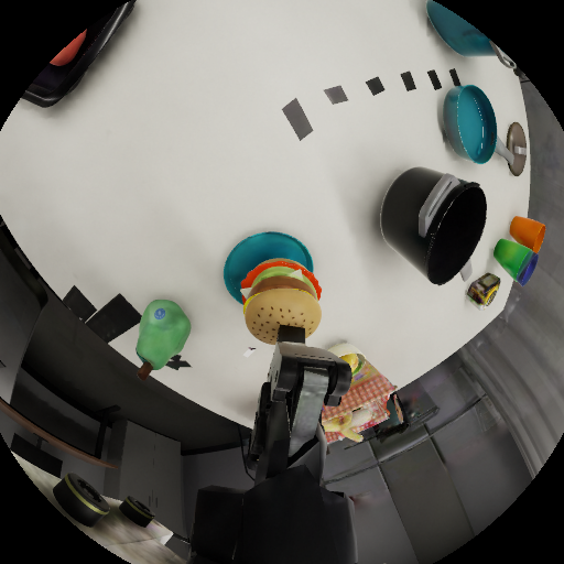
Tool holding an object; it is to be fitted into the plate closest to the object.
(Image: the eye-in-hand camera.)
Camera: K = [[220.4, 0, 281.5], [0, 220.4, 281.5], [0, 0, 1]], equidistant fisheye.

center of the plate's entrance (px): (269, 275)
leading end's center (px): (280, 285)
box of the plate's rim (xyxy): [225, 233, 312, 309]
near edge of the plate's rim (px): (257, 235)
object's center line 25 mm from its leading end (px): (281, 302)
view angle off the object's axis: 39 deg
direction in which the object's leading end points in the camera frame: [-0.03, -0.61, 0.79]
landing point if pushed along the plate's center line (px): (278, 278)
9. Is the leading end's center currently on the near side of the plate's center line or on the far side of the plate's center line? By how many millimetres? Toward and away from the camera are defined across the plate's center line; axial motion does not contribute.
7 mm to the far side
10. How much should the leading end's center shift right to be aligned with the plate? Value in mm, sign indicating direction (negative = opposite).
-8
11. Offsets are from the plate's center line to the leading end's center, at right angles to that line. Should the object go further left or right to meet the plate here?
left
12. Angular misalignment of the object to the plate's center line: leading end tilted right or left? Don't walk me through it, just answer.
right
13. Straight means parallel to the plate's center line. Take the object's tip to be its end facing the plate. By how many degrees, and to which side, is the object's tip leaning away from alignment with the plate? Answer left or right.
9 degrees, right
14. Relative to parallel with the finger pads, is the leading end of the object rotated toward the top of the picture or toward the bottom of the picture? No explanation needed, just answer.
up
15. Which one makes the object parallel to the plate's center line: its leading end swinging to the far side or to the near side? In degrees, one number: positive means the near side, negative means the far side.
-2
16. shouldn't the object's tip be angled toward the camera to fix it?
no
